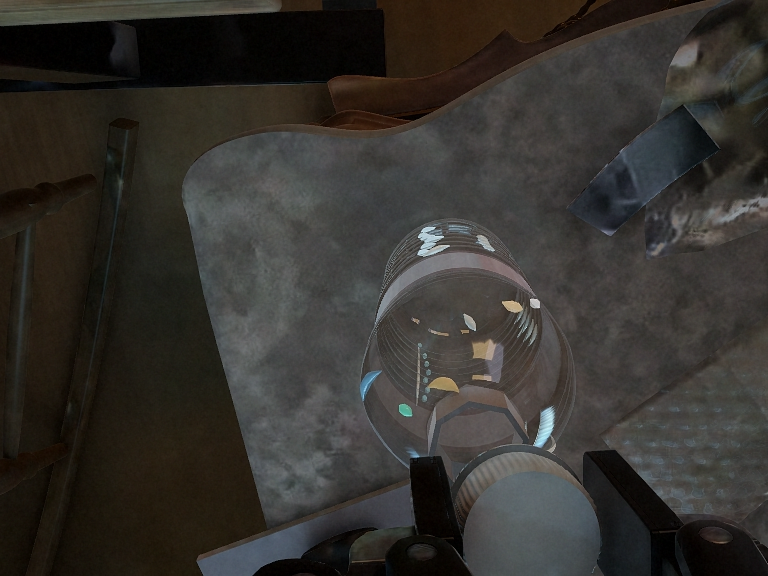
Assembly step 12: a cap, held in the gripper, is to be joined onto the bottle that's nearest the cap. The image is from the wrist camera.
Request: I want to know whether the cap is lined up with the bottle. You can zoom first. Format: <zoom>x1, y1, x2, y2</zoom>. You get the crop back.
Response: <zoom>390, 326, 640, 576</zoom>
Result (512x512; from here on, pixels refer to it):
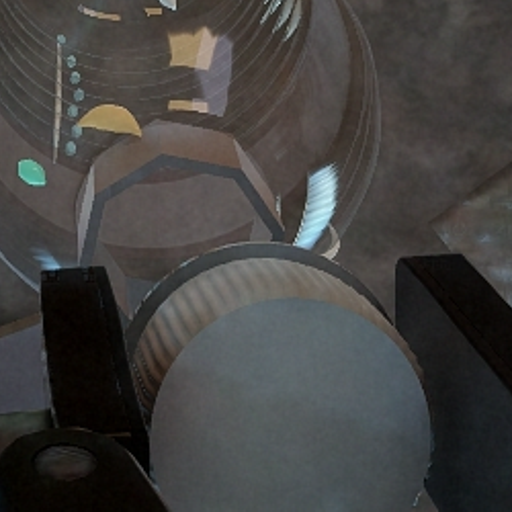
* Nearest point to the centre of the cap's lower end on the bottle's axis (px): (196,341)
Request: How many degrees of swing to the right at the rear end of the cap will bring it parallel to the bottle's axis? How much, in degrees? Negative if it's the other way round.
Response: -6
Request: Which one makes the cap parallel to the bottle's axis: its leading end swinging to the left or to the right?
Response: Right
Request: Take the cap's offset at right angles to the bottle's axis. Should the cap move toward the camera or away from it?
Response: toward
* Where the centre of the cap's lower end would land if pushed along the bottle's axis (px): (235,290)
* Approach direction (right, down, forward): [0.05, -0.22, 0.97]
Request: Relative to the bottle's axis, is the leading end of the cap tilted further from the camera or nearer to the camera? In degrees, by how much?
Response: Further, 11°
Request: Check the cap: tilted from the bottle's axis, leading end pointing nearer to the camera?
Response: No
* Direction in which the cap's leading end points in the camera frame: [-0.02, -0.01, 1.00]
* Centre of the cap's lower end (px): (258,386)
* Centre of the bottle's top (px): (181,250)
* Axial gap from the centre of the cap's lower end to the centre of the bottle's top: 22.3 mm
